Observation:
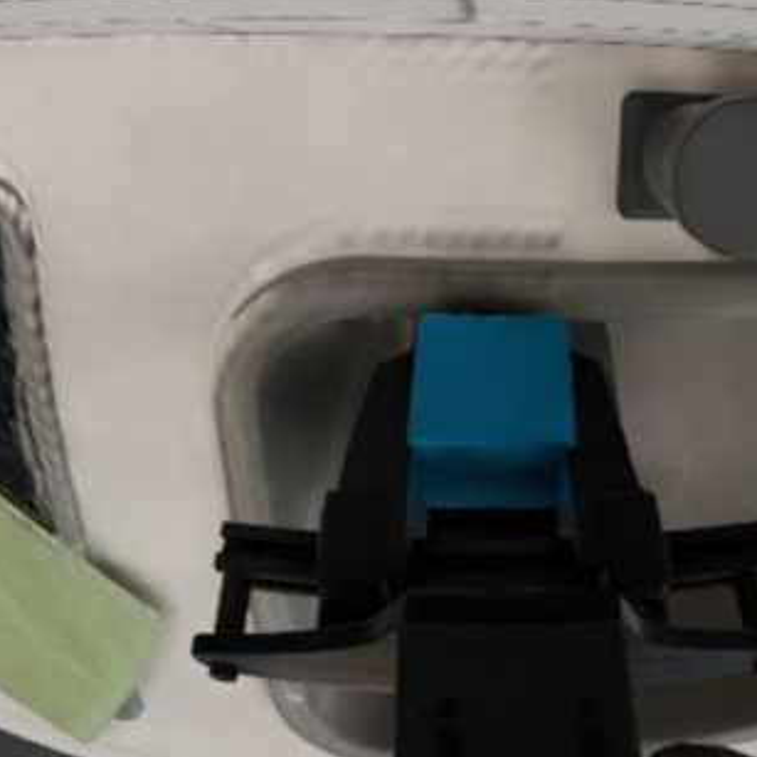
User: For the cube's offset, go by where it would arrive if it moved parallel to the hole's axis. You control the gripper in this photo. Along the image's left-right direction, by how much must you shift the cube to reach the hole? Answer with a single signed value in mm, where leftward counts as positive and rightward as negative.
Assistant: -6.9 mm
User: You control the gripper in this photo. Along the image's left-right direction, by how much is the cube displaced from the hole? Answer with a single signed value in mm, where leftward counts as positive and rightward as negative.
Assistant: +6.9 mm
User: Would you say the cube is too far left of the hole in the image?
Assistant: Yes
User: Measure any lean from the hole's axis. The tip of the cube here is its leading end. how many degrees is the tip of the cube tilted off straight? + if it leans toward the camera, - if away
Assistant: -6°
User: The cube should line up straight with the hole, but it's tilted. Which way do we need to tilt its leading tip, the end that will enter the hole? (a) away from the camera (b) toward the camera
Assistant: b
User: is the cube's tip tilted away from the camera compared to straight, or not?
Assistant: yes
